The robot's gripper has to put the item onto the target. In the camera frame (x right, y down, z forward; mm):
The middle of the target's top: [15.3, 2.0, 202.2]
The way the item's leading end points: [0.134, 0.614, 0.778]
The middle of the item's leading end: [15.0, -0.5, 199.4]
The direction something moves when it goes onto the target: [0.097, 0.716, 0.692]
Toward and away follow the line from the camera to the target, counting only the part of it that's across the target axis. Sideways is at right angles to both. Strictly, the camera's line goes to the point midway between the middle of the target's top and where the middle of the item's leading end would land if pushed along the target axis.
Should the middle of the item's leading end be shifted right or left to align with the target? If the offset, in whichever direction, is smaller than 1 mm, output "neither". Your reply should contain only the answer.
neither
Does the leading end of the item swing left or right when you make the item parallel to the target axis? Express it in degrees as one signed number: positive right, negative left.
-2
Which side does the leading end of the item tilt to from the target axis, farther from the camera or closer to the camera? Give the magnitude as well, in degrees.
Farther, 8°
